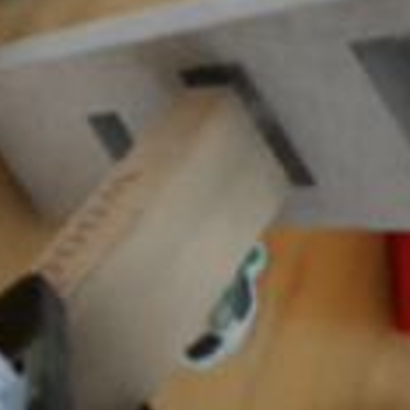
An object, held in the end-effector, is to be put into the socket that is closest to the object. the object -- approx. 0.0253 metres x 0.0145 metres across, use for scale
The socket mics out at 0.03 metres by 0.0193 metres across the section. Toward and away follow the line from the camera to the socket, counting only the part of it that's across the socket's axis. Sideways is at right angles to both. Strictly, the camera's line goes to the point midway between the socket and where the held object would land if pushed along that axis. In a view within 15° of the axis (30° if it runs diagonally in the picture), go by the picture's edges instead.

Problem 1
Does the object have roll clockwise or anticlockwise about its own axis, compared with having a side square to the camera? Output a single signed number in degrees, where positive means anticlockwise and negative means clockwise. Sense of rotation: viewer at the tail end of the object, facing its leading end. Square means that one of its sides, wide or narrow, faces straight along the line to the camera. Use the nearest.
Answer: -34.6
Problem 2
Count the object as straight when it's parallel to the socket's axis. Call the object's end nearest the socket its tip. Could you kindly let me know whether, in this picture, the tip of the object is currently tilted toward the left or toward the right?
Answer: The tip is tilted toward the left.
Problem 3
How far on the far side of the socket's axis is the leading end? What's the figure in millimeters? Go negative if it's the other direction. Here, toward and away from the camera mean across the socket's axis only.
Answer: 0.0
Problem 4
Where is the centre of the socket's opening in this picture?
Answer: (245, 126)
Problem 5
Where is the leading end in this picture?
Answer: (237, 135)
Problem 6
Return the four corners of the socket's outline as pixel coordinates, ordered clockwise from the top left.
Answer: (177, 70), (238, 60), (318, 186), (252, 186)
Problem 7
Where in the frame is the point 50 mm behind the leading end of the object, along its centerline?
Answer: (84, 342)
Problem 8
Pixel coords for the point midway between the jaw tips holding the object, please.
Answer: (53, 384)
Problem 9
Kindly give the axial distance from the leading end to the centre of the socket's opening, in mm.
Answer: 2.9 mm
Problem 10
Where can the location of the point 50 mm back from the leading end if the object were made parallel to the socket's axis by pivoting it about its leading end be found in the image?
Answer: (71, 331)
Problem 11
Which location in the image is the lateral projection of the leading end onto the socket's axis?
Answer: (237, 136)
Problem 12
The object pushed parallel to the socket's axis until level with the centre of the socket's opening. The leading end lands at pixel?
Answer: (245, 126)
